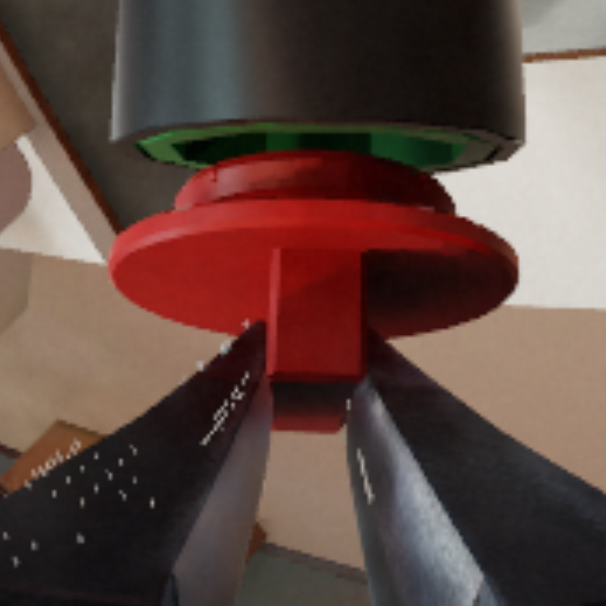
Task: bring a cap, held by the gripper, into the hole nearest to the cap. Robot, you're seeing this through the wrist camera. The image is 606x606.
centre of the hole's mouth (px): [317, 155]
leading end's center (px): [315, 204]
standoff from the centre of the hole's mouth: 0.76 cm
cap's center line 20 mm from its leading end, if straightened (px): [313, 339]
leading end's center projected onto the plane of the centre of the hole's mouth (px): [316, 153]
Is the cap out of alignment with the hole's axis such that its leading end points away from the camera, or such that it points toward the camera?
away
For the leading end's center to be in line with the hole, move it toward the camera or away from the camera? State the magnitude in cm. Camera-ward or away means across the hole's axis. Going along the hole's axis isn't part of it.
Hard to tell from this view: probably between 0.20 cm toward and 1.40 cm away. A closer look or another angle would help.
